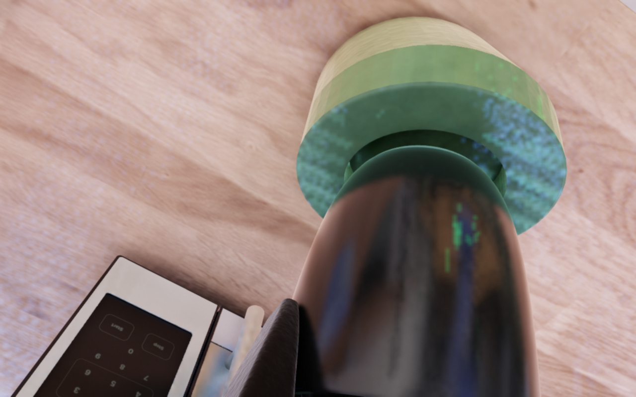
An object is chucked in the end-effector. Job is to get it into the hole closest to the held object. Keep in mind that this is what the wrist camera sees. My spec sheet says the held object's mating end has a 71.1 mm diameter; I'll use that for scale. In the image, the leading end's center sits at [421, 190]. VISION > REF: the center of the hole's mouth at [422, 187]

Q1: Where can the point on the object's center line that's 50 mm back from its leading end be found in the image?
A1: [409, 293]
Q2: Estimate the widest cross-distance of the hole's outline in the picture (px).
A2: 163 px
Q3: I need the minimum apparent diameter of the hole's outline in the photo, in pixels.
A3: 102 px
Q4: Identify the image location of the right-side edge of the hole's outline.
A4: [505, 190]
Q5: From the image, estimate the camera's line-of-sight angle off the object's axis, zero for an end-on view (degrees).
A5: 51°
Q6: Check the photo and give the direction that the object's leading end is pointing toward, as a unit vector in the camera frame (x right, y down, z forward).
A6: [0.22, -0.78, 0.59]
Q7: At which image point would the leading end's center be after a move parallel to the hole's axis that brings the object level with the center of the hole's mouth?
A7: [422, 179]
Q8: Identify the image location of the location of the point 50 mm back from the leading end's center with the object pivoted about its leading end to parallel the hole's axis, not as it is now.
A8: [416, 294]
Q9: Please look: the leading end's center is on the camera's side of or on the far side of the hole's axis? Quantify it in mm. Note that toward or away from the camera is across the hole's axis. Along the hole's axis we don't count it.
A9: camera's side, 5.8 mm
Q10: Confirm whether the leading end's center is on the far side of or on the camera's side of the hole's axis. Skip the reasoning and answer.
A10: camera's side
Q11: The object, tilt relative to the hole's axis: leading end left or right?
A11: right
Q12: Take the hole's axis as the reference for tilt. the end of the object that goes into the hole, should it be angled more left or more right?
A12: left
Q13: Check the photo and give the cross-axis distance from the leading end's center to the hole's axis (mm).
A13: 5.8 mm
